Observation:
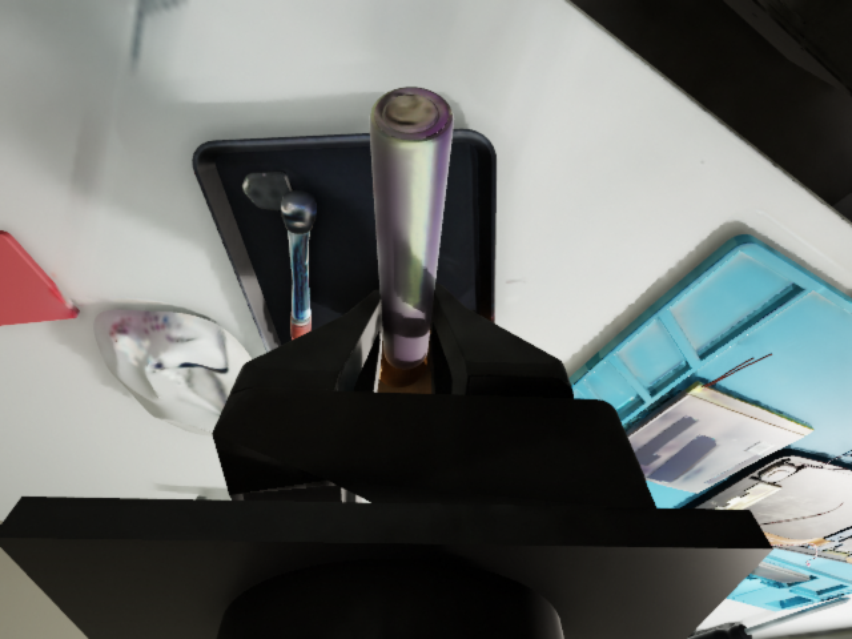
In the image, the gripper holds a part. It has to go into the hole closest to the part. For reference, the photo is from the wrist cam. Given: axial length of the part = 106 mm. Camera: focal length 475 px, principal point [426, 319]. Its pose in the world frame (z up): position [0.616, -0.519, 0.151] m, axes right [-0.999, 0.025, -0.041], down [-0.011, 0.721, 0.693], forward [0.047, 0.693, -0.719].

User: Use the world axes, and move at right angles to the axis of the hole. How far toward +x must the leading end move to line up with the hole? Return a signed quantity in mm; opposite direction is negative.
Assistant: 2

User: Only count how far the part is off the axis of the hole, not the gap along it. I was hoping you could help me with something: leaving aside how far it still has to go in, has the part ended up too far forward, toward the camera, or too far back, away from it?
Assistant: back

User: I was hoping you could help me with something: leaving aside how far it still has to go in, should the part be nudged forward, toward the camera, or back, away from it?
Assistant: forward

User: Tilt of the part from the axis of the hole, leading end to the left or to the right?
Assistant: left

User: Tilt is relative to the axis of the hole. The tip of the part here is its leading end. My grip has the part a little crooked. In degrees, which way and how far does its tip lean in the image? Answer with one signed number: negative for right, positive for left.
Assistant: 6°
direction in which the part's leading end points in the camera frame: [-0.05, 0.50, 0.86]

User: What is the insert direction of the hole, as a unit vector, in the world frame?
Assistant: [-0.03, 0.97, -0.23]
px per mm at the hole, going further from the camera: 2.2

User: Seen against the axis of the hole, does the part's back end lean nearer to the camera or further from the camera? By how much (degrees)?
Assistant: 4° nearer
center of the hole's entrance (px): [400, 362]
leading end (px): [405, 349]
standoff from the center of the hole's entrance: 5 mm

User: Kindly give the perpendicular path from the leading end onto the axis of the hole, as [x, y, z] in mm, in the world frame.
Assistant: [2.2, 0.8, 3.3]

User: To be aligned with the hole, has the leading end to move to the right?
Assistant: no
